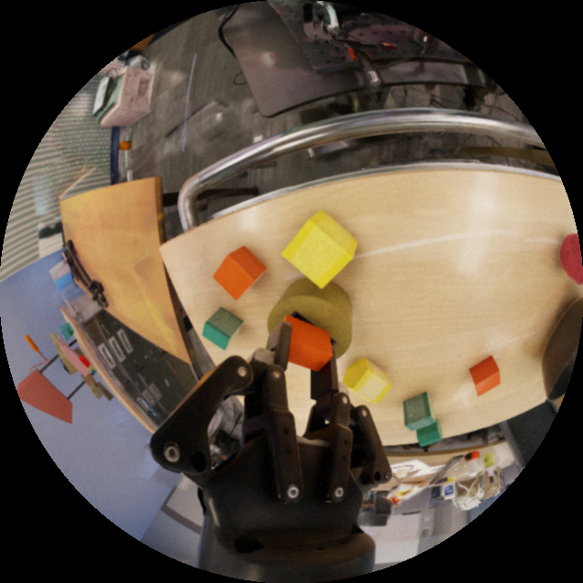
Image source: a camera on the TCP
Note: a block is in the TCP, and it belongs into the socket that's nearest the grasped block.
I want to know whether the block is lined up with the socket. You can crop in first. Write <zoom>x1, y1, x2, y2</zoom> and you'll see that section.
<zoom>250, 270, 350, 370</zoom>
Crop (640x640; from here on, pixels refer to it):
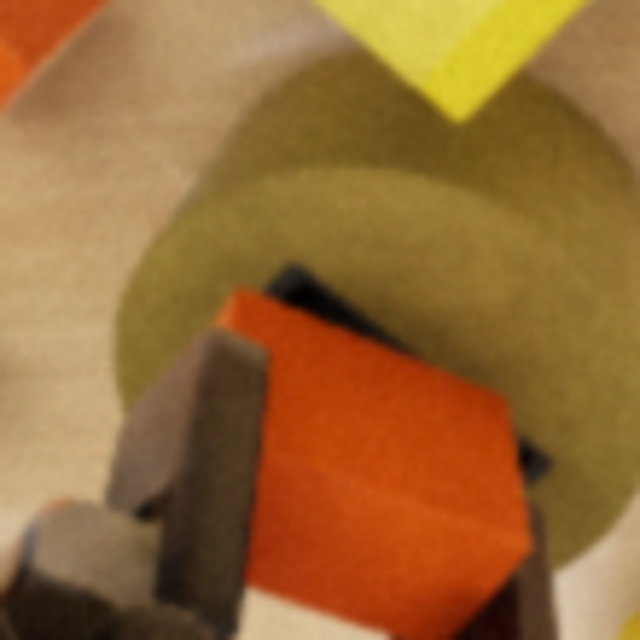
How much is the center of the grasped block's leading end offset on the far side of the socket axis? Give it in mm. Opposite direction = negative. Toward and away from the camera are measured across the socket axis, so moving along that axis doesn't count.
-6.1
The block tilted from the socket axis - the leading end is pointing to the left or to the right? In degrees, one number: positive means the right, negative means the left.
-13.1
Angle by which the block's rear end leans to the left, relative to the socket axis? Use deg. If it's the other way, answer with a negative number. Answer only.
-13.1
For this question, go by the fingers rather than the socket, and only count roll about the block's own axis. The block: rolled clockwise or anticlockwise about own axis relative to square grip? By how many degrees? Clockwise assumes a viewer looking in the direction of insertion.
8.9° anticlockwise
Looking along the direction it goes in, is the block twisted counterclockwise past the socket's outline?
Yes.
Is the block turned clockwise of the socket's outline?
No.
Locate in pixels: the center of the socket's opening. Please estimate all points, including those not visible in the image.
(372, 416)
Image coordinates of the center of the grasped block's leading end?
(341, 391)
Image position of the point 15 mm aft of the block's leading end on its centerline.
(340, 478)
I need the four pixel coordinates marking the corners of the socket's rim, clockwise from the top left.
(301, 277), (538, 458), (434, 537), (210, 371)
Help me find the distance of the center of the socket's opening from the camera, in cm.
16.6 cm
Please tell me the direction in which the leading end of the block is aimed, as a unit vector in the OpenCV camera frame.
[0.06, -0.50, 0.86]
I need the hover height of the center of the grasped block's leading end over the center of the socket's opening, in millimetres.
4.7
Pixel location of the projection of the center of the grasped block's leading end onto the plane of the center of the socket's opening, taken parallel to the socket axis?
(350, 369)
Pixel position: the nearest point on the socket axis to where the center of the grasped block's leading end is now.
(364, 439)
